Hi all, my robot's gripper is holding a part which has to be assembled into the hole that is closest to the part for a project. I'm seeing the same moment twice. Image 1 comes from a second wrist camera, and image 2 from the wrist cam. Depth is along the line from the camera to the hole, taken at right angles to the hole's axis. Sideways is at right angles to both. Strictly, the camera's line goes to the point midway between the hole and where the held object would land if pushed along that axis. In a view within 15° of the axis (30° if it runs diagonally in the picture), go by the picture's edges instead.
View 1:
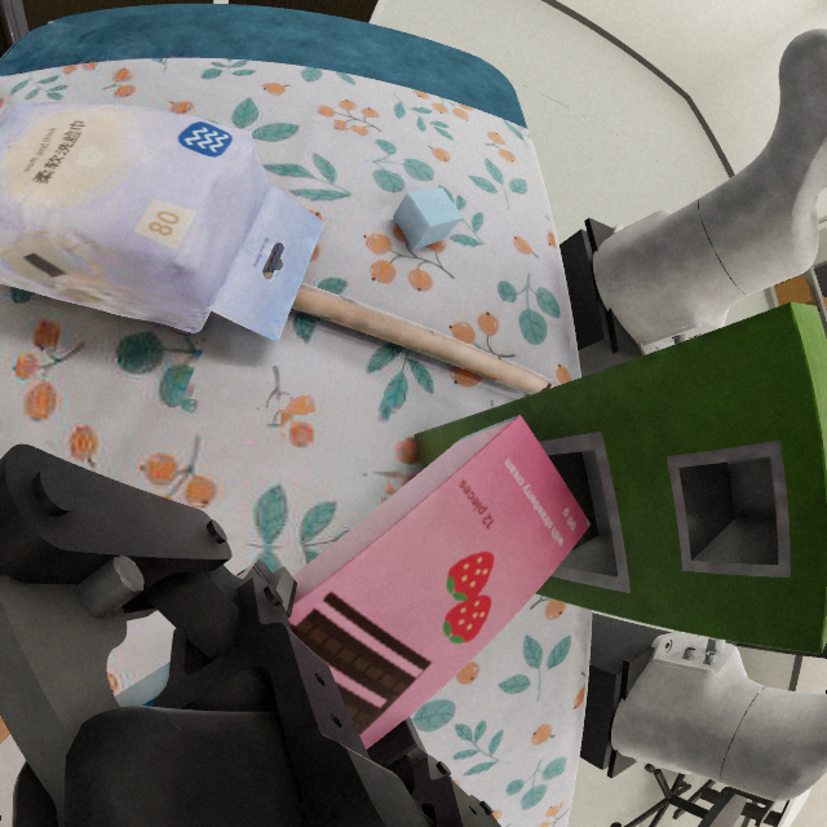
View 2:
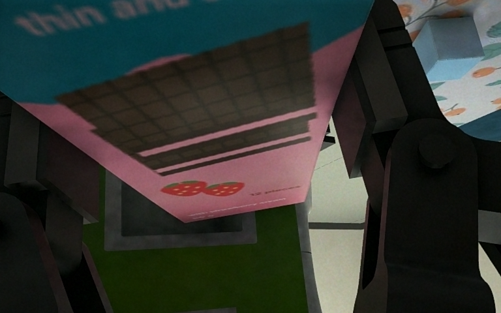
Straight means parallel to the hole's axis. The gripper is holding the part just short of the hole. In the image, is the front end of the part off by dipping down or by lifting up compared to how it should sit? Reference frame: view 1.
up
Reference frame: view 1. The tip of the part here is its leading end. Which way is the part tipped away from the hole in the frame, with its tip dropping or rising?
rising
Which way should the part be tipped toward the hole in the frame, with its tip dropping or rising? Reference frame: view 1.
dropping
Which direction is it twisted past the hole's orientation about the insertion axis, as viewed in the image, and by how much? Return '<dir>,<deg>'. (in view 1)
counterclockwise,4
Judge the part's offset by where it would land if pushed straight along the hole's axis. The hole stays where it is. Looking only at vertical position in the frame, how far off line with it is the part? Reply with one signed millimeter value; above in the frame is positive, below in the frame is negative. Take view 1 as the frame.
+21.3 mm
